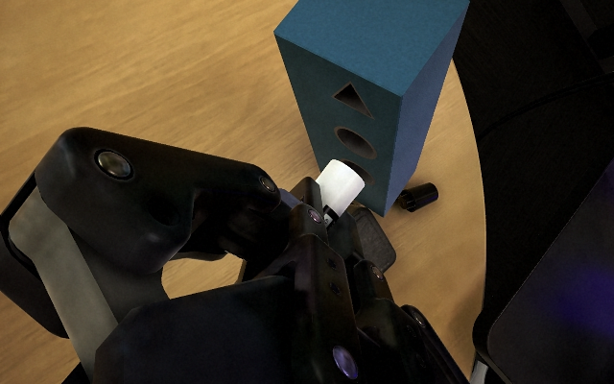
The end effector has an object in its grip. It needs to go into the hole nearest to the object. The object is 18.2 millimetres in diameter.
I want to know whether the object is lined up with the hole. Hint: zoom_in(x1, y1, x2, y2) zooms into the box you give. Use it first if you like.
zoom_in(300, 90, 430, 220)
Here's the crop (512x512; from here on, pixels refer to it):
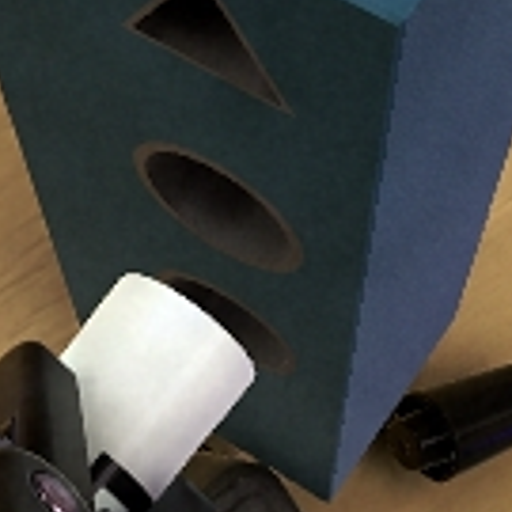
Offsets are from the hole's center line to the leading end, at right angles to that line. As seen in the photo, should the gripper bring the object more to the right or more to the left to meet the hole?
It should bring it more to the left.
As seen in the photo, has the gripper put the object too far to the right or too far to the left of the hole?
It has put it too far to the right.
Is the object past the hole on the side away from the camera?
No
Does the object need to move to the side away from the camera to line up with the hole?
Yes
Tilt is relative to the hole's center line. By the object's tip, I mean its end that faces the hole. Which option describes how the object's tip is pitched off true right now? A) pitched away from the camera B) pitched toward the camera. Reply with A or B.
B
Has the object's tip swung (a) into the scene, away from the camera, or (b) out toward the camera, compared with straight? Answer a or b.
b
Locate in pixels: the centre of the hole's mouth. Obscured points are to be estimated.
(216, 208)
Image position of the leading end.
(189, 325)
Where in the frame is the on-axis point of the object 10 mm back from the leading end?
(133, 395)
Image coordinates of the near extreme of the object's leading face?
(203, 308)
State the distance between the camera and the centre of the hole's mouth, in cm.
16.9 cm
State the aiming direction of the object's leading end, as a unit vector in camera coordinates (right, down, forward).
[0.62, -0.77, 0.13]
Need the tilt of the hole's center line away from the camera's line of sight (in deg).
70
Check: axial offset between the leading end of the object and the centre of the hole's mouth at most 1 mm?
No
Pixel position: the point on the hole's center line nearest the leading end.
(146, 307)
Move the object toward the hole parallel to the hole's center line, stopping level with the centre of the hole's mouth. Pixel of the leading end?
(262, 224)
